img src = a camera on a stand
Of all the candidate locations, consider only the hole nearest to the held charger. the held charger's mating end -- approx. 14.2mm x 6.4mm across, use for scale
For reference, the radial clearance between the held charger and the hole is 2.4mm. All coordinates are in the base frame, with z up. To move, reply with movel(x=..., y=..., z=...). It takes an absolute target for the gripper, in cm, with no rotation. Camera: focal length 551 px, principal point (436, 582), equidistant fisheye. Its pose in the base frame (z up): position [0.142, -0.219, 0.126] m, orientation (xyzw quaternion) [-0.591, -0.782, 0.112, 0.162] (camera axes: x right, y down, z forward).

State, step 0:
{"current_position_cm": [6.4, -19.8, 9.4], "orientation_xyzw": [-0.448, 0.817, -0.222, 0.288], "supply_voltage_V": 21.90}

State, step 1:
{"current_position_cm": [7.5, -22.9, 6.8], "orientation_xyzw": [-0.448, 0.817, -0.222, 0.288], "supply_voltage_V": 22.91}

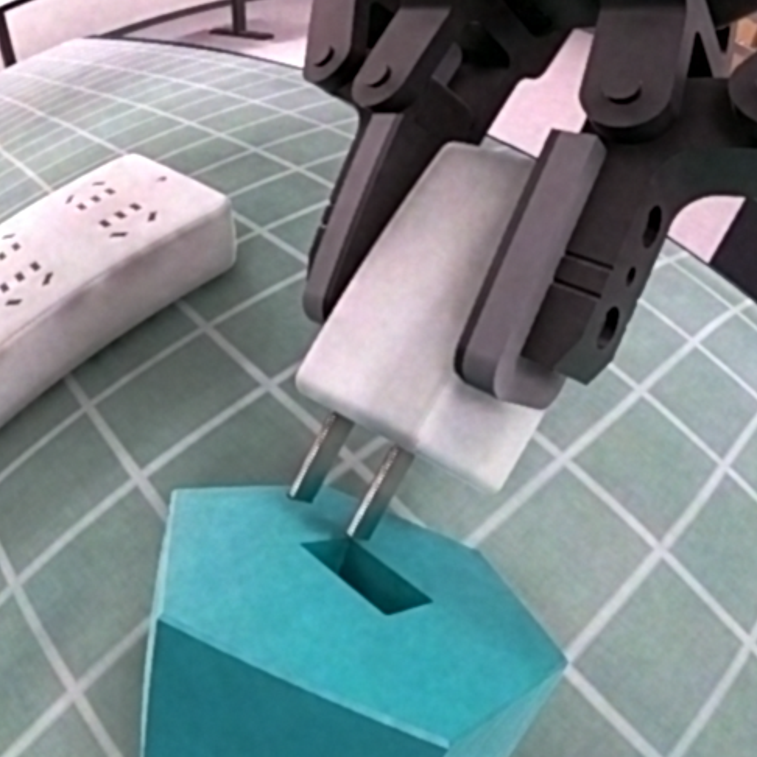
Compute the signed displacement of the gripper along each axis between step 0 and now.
[1.1, -3.1, -2.6]
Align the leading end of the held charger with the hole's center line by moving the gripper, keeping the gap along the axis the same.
movel(x=8.2, y=-22.0, z=7.3)
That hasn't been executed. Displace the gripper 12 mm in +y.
movel(x=7.5, y=-21.7, z=6.8)
